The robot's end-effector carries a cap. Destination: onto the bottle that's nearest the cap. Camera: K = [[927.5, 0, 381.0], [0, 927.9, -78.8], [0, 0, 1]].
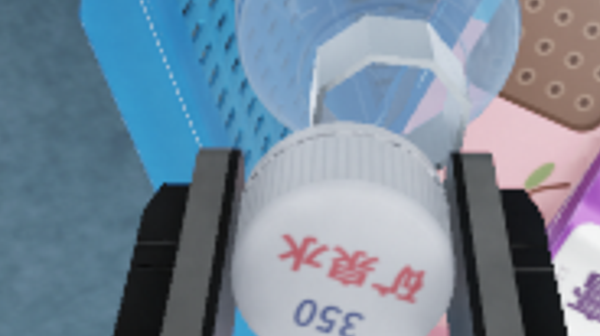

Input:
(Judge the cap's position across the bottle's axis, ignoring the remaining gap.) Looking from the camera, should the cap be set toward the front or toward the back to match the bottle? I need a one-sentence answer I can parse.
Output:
It should be set toward the front.

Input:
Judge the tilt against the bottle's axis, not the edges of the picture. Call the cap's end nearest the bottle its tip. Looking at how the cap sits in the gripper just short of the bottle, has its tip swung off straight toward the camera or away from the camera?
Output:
Its tip has swung 4° away from the camera.

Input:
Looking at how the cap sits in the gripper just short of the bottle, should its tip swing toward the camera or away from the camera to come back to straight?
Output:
Its tip should swing 4° toward the camera.

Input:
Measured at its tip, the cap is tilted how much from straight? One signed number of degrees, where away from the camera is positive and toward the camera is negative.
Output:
+4°

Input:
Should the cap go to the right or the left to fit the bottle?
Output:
It should go to the right.
